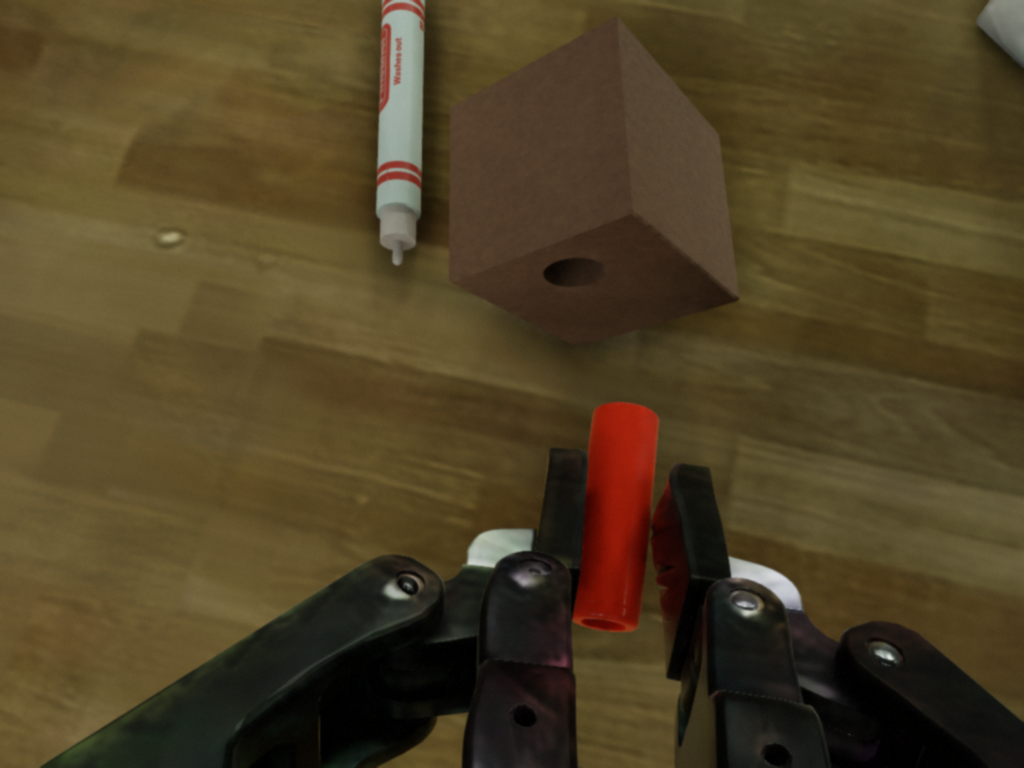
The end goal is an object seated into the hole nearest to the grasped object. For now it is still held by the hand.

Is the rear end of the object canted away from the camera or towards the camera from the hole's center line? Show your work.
If it were straight, the object would be seen about 74° from end-on
It's seen about 64° from end-on
Its rear end leans 74 - 64 = 10° towards the camera, so its leading end points away from the camera
Answer: Towards
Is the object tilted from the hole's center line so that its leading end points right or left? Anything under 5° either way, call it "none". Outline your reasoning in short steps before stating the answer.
Leading end at [625, 416]
30 mm back along its center line: [611, 549]
If it were straight, that would be at [635, 555]
The difference has a component of 24.0 px left
At about 4.93 px/mm, that's 24.0 / 4.93 = 4.9 mm
Its rear end leans asin(4.9 / 30) = 9° that way, so its leading end points right
Answer: Right
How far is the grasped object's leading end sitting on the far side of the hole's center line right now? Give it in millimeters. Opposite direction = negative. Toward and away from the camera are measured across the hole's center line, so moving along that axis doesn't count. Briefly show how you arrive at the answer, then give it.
Leading end at [625, 416], hole at [574, 272]
Gap along the axis ≈ 37.3 mm
Pushed straight in, it lands at [614, 264]
Its miss has a component of 5.5 px towards the camera
Scale that way ≈ 1.93 px/mm
Offset = 5.5 / 1.93 = 2.8 mm
Answer: -2.8
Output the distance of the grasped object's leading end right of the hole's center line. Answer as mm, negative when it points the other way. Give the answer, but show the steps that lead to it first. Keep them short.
Leading end at [625, 416], hole at [574, 272]
Gap along the axis ≈ 37.3 mm
Pushed straight in, it lands at [614, 264]
Its miss has a component of 40.7 px right
Scale that way ≈ 4.25 px/mm
Offset = 40.7 / 4.25 = 9.6 mm
Answer: 9.6
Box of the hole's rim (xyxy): [543, 258, 606, 286]
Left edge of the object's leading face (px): [592, 413]
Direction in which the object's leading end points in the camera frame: [0.16, -0.88, 0.45]
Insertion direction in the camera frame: [-0.02, -0.95, 0.33]
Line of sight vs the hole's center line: 63°
